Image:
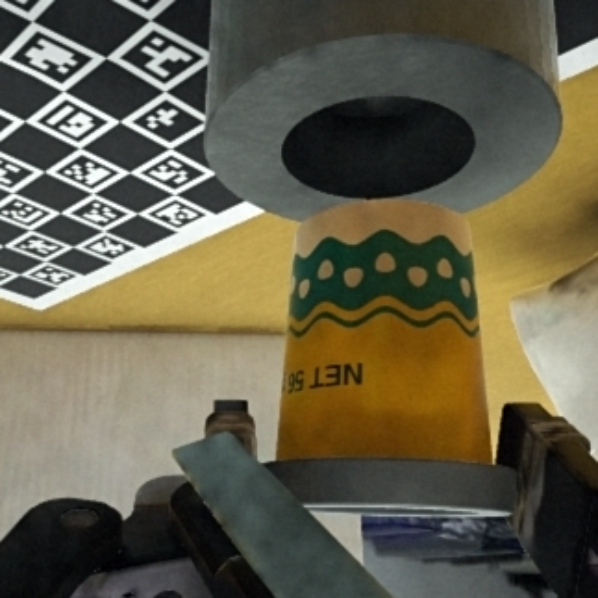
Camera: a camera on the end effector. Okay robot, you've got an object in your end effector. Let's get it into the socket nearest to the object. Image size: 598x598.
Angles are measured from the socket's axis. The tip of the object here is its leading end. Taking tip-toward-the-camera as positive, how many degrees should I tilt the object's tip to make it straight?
-4.7 degrees

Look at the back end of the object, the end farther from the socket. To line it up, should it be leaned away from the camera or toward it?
Toward it

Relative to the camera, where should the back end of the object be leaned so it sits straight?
Toward the camera

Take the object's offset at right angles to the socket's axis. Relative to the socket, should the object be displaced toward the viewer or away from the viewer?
Toward the viewer

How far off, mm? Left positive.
-1 mm

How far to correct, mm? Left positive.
1 mm
